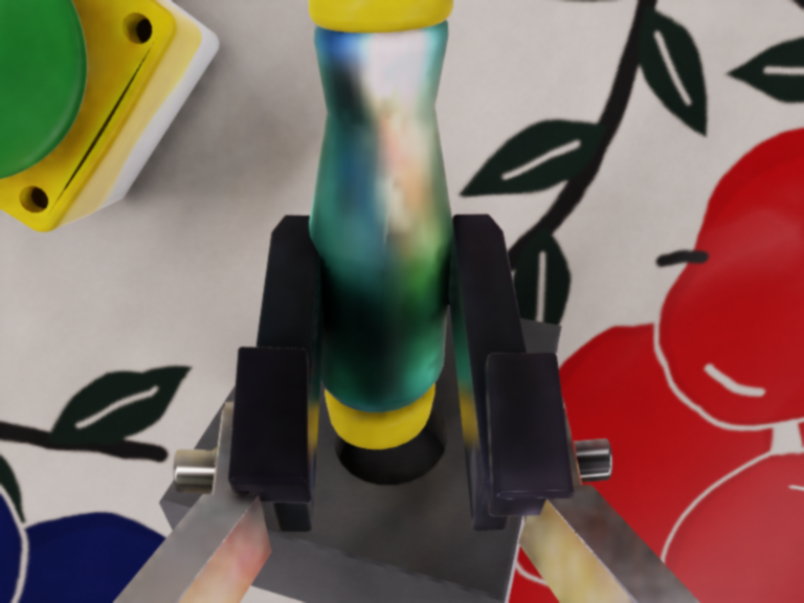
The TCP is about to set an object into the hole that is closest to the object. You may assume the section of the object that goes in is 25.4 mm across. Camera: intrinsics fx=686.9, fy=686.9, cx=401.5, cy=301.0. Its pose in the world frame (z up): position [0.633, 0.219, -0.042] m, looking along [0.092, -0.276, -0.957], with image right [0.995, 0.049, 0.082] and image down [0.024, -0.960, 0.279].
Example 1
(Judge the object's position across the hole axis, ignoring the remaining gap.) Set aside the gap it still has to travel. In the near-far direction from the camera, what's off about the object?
It's too near the camera.
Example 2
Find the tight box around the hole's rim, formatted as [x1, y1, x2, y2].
[333, 390, 447, 485]
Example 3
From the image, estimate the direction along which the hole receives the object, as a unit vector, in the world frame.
[0.11, -0.90, -0.43]
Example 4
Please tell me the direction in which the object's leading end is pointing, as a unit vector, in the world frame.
[0.10, -0.95, -0.28]
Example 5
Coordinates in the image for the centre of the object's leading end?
(380, 418)
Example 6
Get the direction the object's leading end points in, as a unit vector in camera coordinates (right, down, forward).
[0.03, 0.84, 0.54]
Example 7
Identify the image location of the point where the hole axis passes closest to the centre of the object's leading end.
(388, 411)
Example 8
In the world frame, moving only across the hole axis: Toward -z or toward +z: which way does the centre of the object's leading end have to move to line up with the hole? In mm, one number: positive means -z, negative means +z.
+1.5
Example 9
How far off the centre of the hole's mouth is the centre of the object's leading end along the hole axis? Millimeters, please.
8.9 mm
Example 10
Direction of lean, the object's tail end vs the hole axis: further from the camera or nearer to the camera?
further
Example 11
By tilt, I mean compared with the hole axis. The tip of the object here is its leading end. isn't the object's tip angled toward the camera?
yes
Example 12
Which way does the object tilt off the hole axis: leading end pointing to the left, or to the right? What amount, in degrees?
left, 1.0°
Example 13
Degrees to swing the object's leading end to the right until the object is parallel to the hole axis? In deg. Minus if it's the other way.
+1.0
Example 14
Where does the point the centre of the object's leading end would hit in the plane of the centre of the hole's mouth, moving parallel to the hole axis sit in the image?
(382, 441)
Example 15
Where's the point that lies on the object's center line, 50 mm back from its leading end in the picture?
(368, 224)
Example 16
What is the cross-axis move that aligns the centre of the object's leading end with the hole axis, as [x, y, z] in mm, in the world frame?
[2.0, 1.0, -1.5]
